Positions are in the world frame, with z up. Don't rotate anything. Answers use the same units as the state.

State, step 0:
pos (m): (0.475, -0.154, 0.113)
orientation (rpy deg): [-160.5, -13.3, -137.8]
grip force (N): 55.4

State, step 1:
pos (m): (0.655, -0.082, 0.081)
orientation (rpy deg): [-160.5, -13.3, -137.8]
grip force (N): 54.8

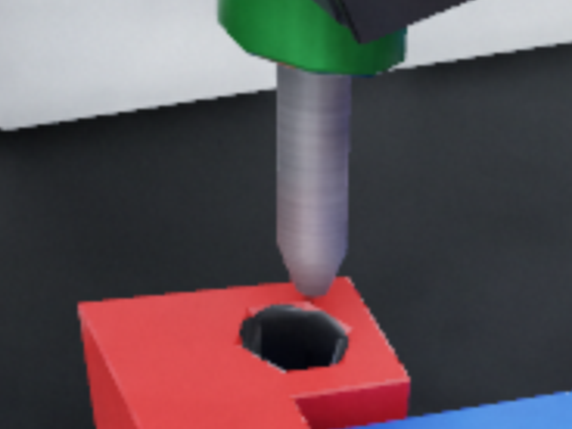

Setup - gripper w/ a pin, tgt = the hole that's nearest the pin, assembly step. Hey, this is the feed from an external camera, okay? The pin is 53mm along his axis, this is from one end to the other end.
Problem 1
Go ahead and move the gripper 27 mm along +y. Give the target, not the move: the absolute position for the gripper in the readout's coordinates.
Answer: (0.655, -0.055, 0.081)
